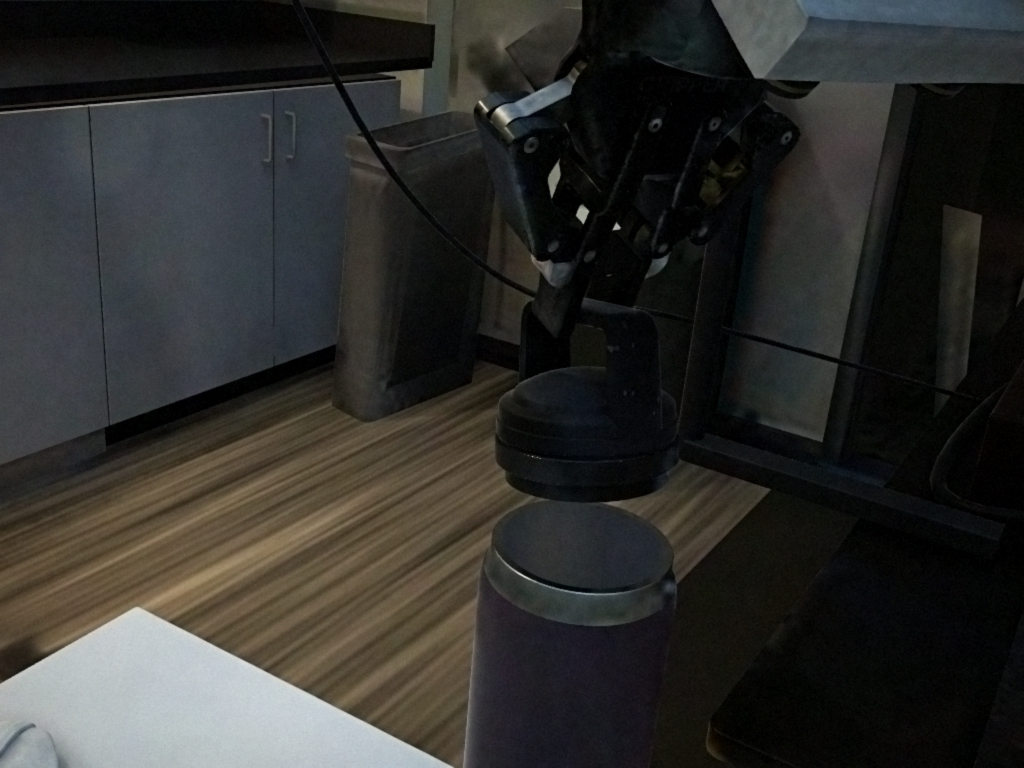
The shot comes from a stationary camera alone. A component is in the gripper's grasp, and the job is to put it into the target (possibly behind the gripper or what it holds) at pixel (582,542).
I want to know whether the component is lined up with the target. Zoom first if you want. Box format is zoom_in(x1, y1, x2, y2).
zoom_in(440, 170, 870, 600)
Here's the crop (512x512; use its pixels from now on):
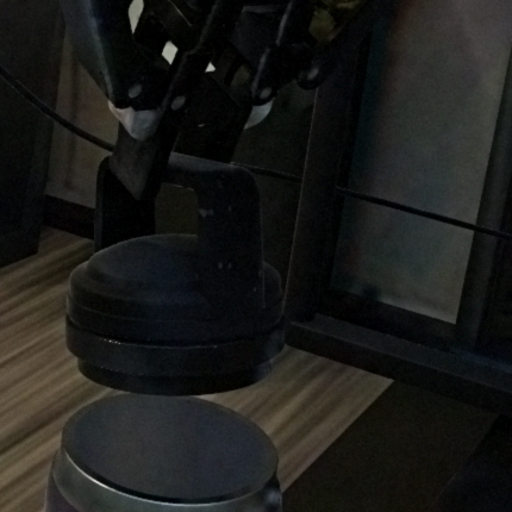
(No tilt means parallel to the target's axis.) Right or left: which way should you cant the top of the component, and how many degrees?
Right, 6 degrees
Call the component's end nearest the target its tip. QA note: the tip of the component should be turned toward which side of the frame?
Left
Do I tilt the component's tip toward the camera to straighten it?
No.
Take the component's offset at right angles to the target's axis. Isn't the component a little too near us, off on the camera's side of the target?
No
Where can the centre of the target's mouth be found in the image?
(169, 443)
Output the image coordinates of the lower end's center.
(174, 362)
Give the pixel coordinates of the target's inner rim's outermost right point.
(268, 457)
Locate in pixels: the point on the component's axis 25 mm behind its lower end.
(174, 295)
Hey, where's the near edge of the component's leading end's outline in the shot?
(168, 396)
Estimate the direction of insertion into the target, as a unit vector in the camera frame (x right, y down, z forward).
[-0.08, 0.92, 0.38]
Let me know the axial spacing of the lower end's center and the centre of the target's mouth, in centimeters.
2.81 cm
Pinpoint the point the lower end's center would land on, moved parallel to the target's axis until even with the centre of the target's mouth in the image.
(166, 431)
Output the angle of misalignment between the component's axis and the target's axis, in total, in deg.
10°
